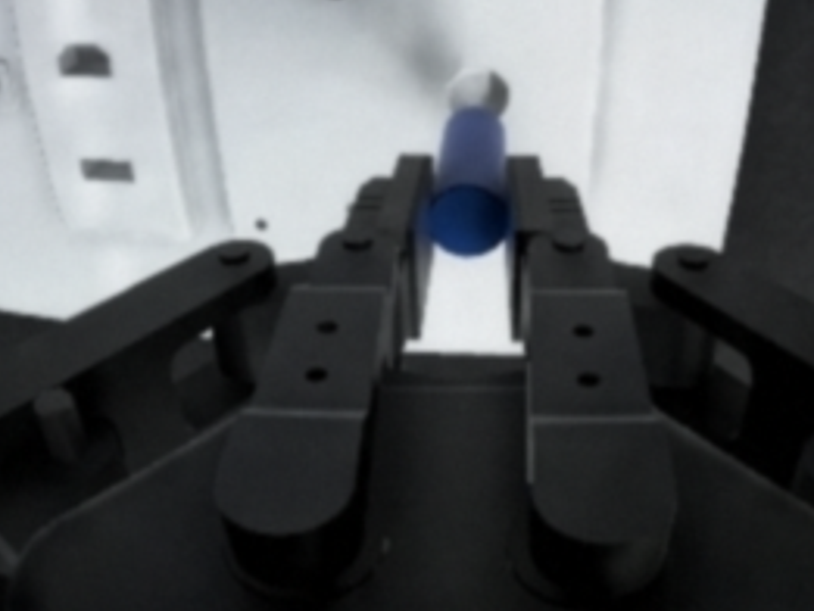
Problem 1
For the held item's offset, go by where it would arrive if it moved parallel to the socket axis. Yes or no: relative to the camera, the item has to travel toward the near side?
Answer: Yes
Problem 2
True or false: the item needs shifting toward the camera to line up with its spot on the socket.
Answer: True
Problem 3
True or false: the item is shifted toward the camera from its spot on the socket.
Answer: False
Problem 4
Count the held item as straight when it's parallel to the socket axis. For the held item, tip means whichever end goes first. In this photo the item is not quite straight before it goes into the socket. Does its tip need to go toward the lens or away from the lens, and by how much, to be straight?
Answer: Toward the lens, 7.0°
